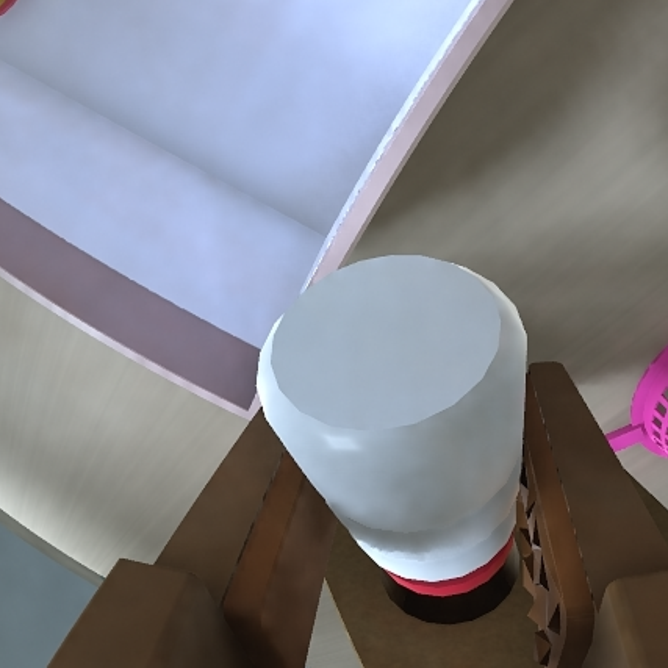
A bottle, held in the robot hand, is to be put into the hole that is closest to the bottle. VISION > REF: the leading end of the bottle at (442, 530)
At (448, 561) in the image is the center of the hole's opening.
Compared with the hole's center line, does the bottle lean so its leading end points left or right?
right

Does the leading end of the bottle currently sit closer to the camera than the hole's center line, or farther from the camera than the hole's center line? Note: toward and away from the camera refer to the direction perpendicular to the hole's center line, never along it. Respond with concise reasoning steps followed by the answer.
Leading end at (442, 530), hole at (448, 561)
Gap along the axis ≈ 15.8 mm
Pushed straight in, it lands at (452, 576)
Its miss has a component of 15.0 px closer to the camera
Scale that way ≈ 4.9 px/mm
Offset = 15.0 / 4.9 = 3.1 mm
=> closer

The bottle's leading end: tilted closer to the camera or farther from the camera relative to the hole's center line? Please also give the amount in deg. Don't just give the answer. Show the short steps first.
If it were straight, the bottle would be seen about 32° from end-on
It's seen about 21° from end-on
Its back end leans 32 - 21 = 11° closer to the camera, so its leading end points farther from the camera
=> farther, 11 deg

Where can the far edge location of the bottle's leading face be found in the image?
(429, 470)

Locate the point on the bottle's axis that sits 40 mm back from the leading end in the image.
(391, 362)

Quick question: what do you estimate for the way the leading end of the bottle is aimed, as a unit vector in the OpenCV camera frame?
[0.09, 0.73, 0.68]

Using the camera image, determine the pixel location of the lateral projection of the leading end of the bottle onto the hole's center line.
(438, 514)
